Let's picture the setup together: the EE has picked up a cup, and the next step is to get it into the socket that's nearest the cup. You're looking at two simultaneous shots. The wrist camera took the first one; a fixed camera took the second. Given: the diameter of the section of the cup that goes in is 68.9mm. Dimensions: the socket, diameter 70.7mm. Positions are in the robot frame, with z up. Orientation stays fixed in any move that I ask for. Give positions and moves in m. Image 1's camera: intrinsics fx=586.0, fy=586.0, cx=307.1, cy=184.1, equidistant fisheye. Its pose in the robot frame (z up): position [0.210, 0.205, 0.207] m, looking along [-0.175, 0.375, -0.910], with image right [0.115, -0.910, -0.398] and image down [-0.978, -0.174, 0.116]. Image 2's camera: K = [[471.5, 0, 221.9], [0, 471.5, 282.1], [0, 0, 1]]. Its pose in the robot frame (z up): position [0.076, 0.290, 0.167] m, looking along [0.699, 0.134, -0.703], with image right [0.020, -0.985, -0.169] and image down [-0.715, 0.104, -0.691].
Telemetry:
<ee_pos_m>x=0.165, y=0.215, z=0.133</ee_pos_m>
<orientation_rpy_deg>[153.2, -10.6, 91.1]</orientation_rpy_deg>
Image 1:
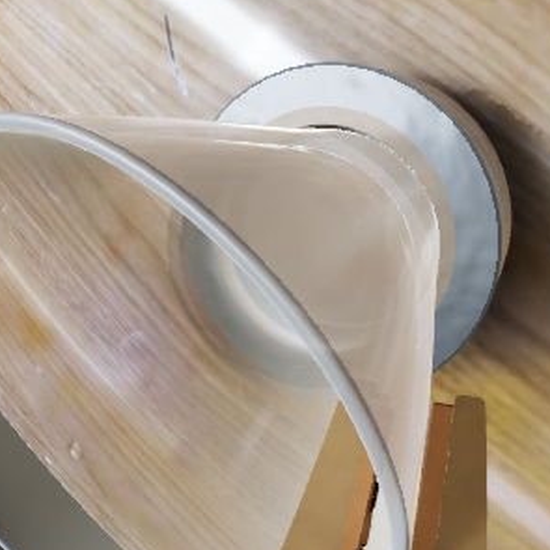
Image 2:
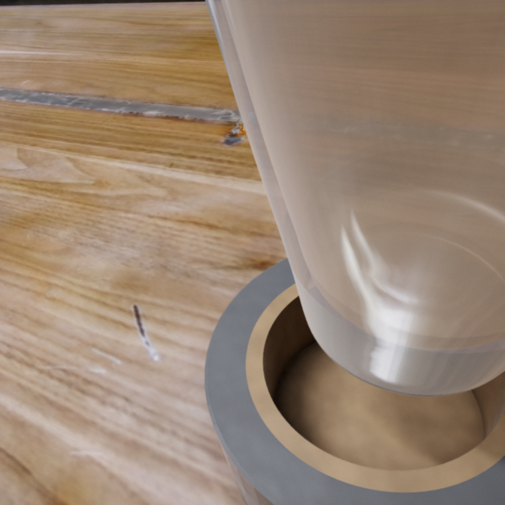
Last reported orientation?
[153.2, -10.6, 91.1]
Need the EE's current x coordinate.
0.165
